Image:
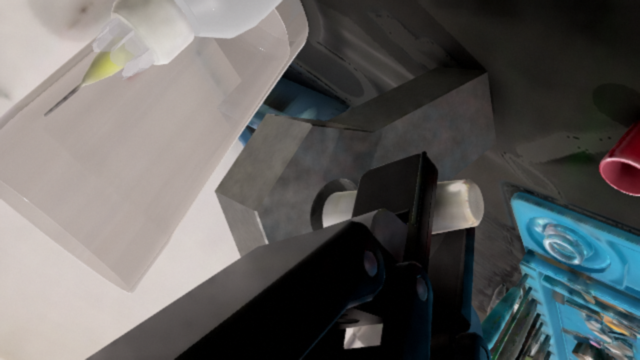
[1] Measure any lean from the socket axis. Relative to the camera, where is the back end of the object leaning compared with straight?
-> Away from the camera
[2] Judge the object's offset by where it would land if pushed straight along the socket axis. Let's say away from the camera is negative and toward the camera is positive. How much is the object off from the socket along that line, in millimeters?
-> +1 mm
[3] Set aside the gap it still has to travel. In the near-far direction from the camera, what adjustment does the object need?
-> Move it farther from the camera.
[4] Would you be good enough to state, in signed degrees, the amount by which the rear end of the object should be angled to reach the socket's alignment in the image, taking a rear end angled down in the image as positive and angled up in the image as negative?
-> +24°
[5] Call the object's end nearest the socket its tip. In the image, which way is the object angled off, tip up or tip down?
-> Tip down
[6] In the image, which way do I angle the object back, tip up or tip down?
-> Tip up
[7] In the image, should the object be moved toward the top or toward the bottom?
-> Top
